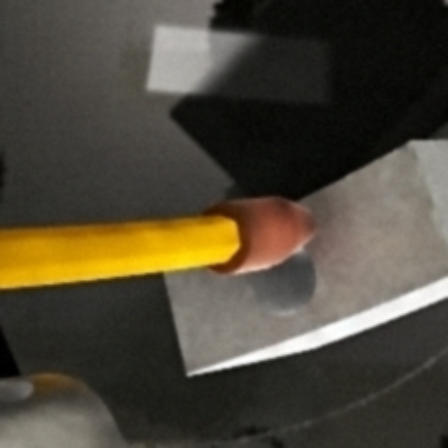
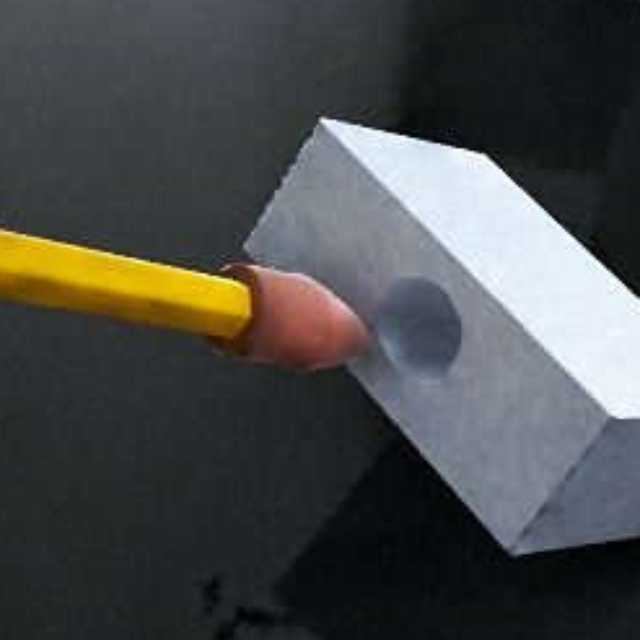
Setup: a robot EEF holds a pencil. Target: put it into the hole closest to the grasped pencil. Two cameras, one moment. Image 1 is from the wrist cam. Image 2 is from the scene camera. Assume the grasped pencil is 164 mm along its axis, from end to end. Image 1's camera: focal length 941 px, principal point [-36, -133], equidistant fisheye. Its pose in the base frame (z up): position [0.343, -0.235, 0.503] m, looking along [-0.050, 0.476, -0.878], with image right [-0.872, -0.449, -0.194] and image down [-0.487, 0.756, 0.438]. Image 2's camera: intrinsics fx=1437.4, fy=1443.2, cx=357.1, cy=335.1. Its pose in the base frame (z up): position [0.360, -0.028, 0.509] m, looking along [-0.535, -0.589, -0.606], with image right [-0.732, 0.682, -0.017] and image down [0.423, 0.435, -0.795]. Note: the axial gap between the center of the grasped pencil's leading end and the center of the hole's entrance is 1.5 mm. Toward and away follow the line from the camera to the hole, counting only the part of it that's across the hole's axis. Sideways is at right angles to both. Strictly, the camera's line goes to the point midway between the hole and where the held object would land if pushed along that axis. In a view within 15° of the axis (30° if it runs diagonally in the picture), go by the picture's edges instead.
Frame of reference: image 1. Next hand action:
Tilt the pencil's tail end 5° to the far side, pivoting on its leading end. Move the pencil 8.9 mm toward the bottom of the picture and 5.7 mm to the far side. Then push it straight in.
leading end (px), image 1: [299, 228]
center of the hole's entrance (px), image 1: [283, 280]
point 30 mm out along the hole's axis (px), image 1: [160, 295]
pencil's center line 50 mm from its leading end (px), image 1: [95, 251]
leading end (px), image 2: [349, 332]
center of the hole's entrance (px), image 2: [418, 327]
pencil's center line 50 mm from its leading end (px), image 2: [50, 273]
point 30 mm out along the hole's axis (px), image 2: [261, 318]
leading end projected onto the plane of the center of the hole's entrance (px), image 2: [356, 332]
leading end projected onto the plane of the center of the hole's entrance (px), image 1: [304, 227]
